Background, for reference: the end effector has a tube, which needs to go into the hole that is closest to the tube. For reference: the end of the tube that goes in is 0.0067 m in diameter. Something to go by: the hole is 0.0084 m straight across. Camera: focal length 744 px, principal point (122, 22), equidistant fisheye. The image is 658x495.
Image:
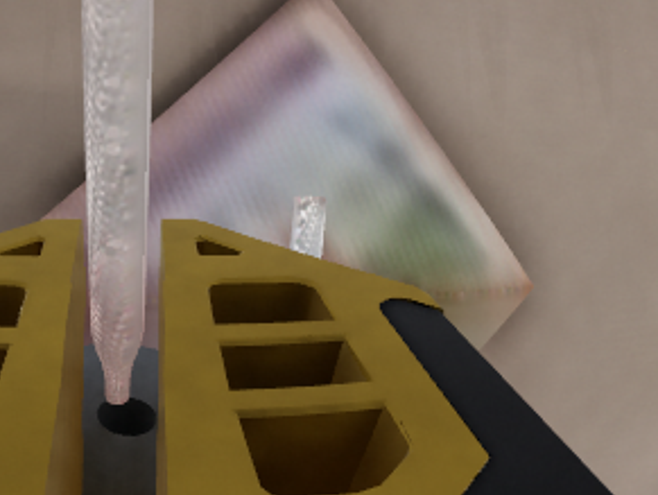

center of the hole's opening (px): (126, 415)
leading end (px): (117, 395)
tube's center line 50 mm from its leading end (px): (118, 93)
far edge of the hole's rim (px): (129, 397)
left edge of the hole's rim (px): (96, 411)
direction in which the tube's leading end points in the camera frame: [0.00, 0.90, 0.43]
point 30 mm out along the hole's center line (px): (156, 236)
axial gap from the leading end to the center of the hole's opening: 2.4 mm
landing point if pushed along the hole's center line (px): (115, 407)

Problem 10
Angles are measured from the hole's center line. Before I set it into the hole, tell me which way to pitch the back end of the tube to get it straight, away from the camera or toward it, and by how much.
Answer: Away from the camera by 14°

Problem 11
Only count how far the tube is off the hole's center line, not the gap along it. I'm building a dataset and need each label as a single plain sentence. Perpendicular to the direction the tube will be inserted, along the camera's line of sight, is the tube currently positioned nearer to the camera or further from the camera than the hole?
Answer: It is positioned further from the camera.

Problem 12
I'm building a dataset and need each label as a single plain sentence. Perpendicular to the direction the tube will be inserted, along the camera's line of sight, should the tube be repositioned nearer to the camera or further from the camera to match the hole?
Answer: It should be repositioned nearer to the camera.

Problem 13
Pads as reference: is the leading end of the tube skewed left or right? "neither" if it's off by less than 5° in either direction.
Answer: neither

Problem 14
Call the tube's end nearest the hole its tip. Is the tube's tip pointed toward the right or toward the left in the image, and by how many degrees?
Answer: Toward the right, 5°

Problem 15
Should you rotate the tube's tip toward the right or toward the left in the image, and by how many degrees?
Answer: Toward the left, 5°
